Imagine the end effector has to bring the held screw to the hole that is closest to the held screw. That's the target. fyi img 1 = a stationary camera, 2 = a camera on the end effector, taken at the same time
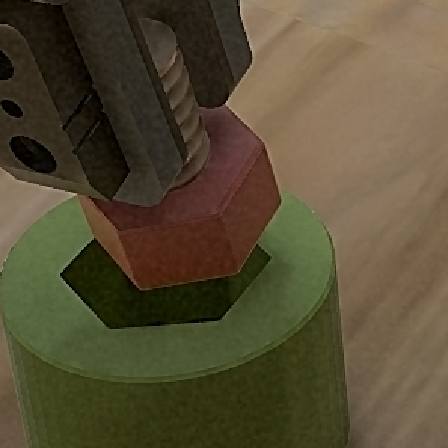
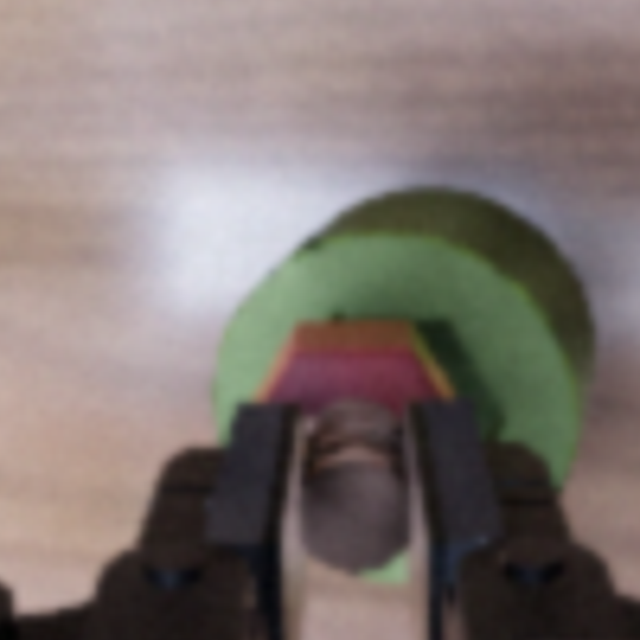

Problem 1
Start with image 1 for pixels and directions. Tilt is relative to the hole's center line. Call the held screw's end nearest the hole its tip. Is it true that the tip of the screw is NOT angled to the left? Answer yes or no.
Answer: yes
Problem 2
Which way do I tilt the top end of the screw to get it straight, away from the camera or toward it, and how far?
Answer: Away from the camera, 10 degrees
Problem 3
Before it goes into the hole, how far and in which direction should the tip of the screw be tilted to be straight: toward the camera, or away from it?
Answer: 10° toward the camera
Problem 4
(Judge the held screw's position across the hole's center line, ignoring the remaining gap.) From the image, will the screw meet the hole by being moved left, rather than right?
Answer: Yes
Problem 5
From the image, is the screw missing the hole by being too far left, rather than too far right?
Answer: No
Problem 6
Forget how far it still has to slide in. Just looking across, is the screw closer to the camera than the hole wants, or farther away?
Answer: farther away
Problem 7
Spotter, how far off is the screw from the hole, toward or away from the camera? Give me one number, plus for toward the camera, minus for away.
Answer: -1 mm
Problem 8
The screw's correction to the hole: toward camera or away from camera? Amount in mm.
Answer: Toward camera, 1 mm.
